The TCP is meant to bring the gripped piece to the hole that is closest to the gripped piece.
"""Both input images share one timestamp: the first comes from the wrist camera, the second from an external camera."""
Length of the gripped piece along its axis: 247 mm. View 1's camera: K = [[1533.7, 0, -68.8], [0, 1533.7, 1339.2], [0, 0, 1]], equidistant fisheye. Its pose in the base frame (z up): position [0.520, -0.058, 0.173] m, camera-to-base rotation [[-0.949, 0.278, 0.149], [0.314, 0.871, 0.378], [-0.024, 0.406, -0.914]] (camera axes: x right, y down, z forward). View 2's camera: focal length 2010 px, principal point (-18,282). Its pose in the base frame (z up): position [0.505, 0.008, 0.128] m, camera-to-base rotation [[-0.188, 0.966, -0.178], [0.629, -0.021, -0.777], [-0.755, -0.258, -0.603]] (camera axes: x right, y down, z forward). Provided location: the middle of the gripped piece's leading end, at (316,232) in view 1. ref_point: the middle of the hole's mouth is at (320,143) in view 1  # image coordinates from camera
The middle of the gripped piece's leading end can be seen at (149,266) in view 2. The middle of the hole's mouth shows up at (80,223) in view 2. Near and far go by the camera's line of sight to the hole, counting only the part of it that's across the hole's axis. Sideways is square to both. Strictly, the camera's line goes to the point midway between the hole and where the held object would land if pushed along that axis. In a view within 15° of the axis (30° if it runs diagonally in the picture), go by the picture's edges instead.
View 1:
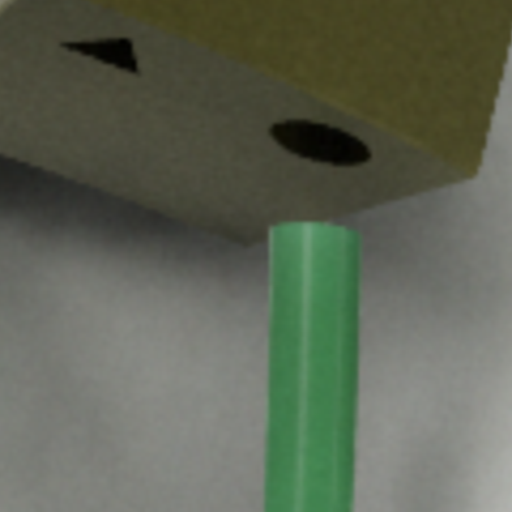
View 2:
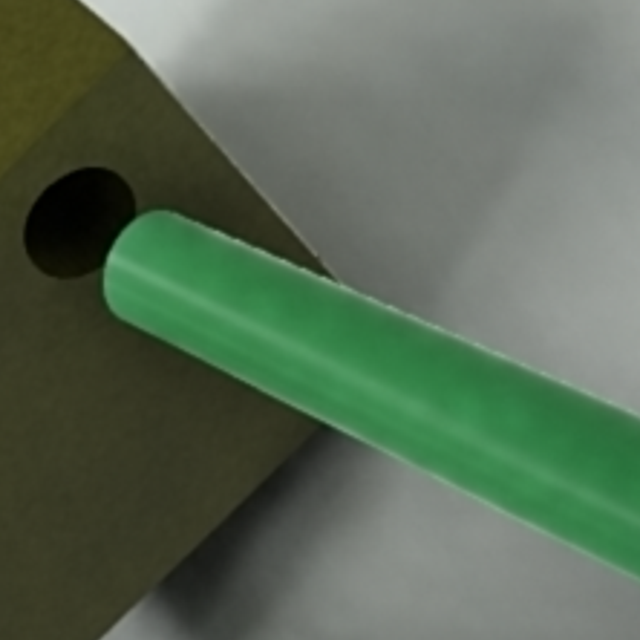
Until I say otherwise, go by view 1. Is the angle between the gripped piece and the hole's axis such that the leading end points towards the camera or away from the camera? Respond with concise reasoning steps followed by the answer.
If it were straight, the gripped piece would be seen about 70° from end-on
It's seen about 77° from end-on
Its tail end leans 77 - 70 = 7° away from the camera, so its leading end points towards the camera
Final answer: towards
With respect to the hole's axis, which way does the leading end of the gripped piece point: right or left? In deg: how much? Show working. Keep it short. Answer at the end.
Leading end at (316,232)
20 mm back along its center line: (309,444)
If it were straight, that would be at (261,431)
The difference has a component of 50.2 px right
At about 11.58 px/mm, that's 50.2 / 11.58 = 4.3 mm
Its tail end leans asin(4.3 / 20) = 12° that way, so its leading end points left
Final answer: left, 12°
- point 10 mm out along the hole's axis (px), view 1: (294,236)
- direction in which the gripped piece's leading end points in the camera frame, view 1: [0.01, -0.87, -0.49]
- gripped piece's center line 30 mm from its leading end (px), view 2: (498,433)
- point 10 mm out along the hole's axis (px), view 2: (149,294)
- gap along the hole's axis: 9.2 mm
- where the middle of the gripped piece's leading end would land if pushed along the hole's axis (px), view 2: (85,202)
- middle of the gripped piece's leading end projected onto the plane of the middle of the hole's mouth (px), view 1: (339,146)
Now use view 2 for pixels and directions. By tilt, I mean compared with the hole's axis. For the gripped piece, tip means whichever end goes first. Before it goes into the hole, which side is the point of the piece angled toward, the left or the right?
It's angled toward the left.
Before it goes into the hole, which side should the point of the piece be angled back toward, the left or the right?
It should be angled back toward the right.
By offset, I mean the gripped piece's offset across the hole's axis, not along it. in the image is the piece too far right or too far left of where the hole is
too far right
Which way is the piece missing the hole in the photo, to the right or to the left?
It's missing it to the right.
